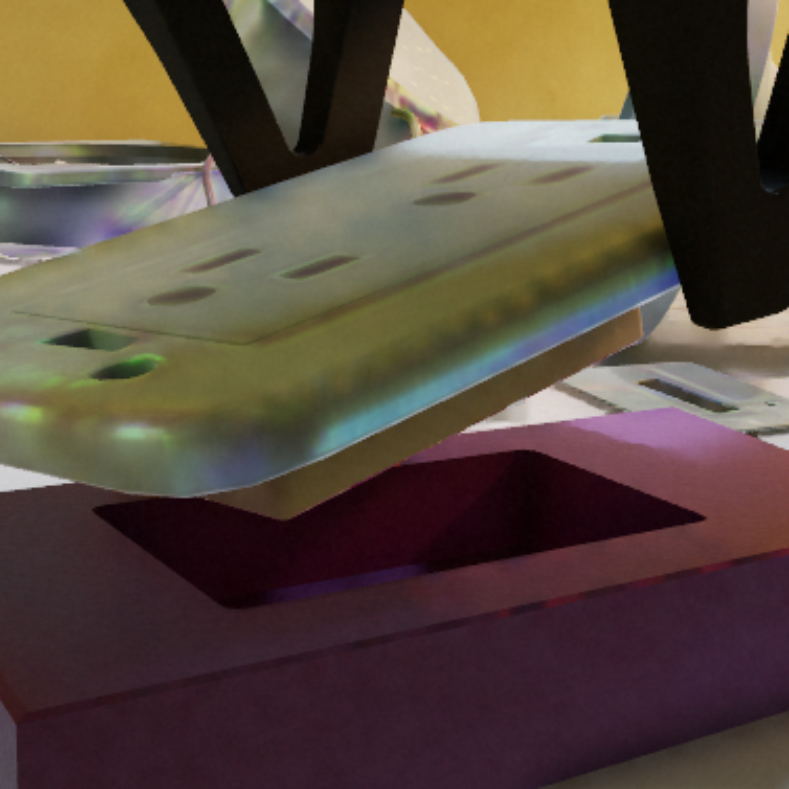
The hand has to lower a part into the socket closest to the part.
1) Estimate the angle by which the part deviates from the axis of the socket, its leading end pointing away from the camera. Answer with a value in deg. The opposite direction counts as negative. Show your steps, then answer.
If it were straight, the part would be seen about 75° from end-on
It's seen about 69° from end-on
Its tail end leans 75 - 69 = 6° towards the camera, so its leading end points away from the camera
Answer: 6
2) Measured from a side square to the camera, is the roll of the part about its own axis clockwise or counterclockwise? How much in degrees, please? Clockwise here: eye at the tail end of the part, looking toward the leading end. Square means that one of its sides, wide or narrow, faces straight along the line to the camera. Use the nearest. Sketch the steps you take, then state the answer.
Across its leading end, its midline runs from x=188, y=509 to x=559, y=325
Square to the camera, that would run from x=150, y=461 to x=627, y=356
So it's rolled about 35° counterclockwise
Answer: Counterclockwise, 35 degrees
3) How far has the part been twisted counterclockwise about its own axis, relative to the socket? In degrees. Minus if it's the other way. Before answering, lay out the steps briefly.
Across its leading end, its midline runs from x=188, y=509 to x=559, y=325
Matched to the socket, that would run from x=165, y=497 to x=587, y=332
So it's rolled about 11° counterclockwise
Answer: 11
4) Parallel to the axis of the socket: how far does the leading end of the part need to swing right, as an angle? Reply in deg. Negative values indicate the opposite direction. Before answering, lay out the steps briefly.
Leading end at x=394, y=407
20 mm back along its center line: x=362, y=257
If it were straight, that would be at x=400, y=251
The difference has a component of 37.7 px left
At about 8.21 px/mm, that's 37.7 / 8.21 = 4.6 mm
Its tail end leans asin(4.6 / 20) = 13° that way, so its leading end points right
Answer: -13
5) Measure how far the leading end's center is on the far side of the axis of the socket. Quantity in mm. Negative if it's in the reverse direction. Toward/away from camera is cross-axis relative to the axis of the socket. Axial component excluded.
12.9
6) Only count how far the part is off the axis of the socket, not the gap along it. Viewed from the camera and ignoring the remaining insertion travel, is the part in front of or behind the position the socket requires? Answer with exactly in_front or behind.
behind
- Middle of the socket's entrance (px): x=409, y=513
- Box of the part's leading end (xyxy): [135, 323, 629, 524]
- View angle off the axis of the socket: 71 degrees
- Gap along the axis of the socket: 9.6 mm
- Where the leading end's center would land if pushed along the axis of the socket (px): x=392, y=480
